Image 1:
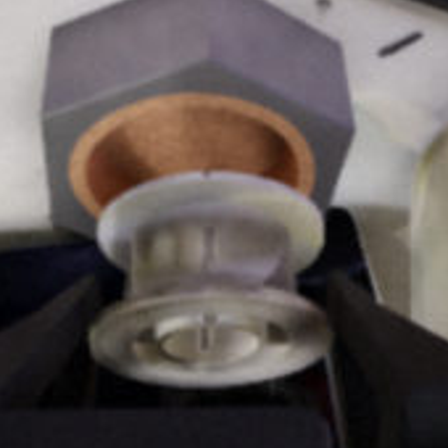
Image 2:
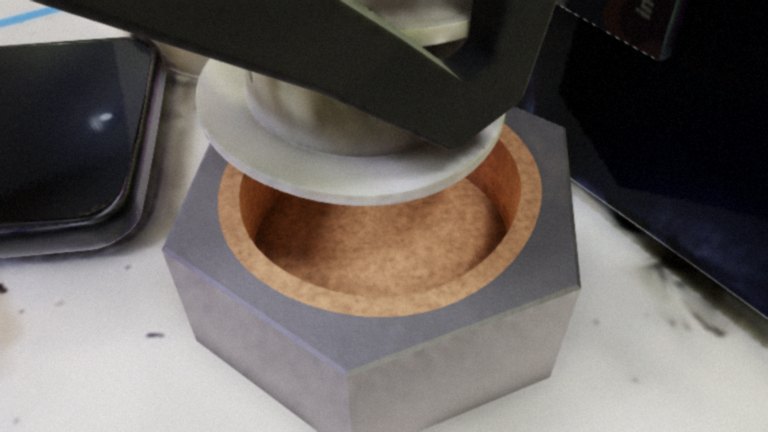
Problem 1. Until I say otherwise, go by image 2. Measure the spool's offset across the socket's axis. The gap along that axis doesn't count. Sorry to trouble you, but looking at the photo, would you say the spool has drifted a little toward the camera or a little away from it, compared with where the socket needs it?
away

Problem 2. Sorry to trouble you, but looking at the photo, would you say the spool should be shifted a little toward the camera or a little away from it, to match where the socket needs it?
toward

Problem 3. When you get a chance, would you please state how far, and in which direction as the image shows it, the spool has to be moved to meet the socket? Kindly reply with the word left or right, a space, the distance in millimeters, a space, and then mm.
right 5 mm

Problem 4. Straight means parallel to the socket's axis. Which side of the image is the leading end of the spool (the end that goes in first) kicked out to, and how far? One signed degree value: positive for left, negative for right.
5°
